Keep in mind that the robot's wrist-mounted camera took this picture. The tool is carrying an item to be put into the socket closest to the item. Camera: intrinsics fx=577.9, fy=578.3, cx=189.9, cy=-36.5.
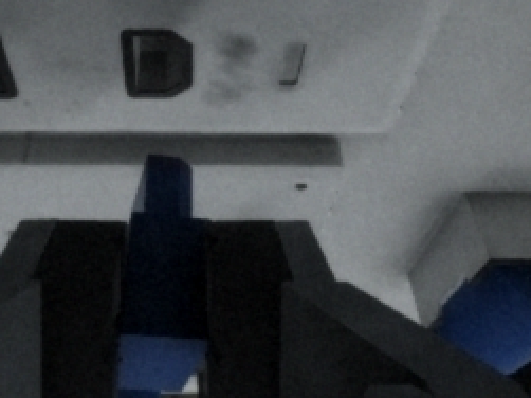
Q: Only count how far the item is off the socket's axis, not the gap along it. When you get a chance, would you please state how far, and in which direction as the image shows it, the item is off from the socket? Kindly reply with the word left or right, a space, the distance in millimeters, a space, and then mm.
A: right 2 mm
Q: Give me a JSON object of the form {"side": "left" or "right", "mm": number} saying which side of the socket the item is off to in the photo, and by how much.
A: {"side": "right", "mm": 2}
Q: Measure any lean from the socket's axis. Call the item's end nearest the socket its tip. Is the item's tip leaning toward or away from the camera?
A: It's leaning away from the camera.
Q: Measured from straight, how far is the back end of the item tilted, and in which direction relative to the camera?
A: 3°, toward the camera
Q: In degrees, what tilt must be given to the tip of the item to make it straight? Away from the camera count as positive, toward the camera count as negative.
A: -3°
